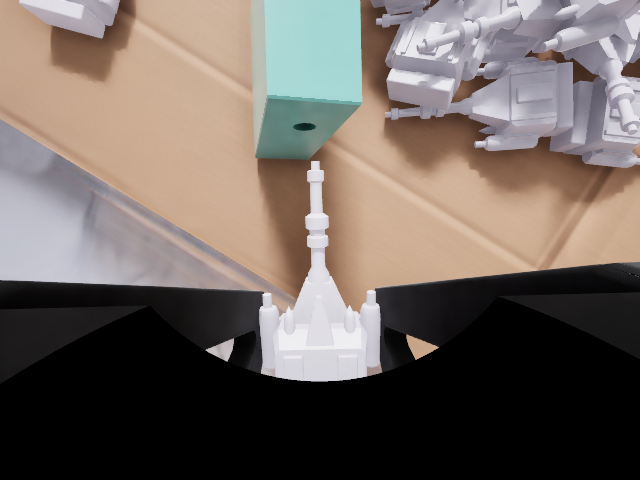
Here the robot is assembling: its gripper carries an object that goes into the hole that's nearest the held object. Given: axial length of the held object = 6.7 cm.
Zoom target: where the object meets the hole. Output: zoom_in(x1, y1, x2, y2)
zoom_in(210, 50, 440, 280)
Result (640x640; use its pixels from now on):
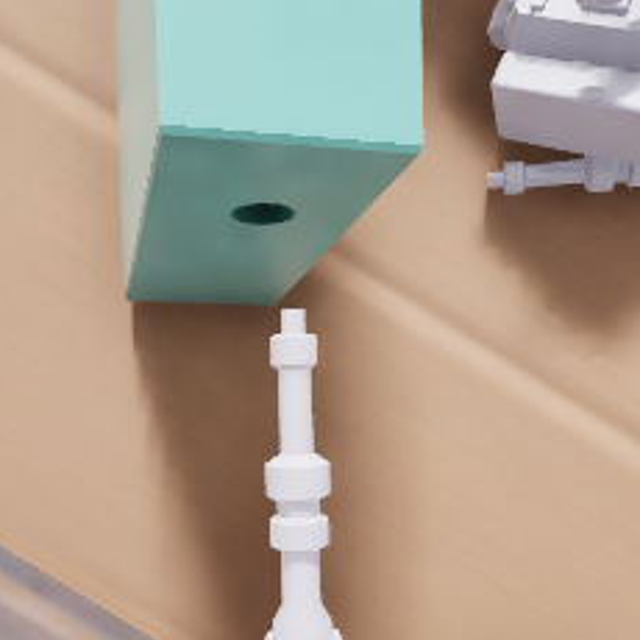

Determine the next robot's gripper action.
Swing the object's back end 11° closer to the camera, pivoting on its leading end. Move the object 3 mm left and 9 mm farther from the camera. Then guide it straight in.

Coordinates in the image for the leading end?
[292, 309]

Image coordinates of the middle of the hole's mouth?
[263, 214]

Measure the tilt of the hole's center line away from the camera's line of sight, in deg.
72

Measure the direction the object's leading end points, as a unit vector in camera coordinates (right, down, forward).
[-0.03, -0.98, -0.22]

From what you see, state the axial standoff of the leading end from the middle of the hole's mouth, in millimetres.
12

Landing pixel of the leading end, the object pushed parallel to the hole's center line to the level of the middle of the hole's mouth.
[289, 181]
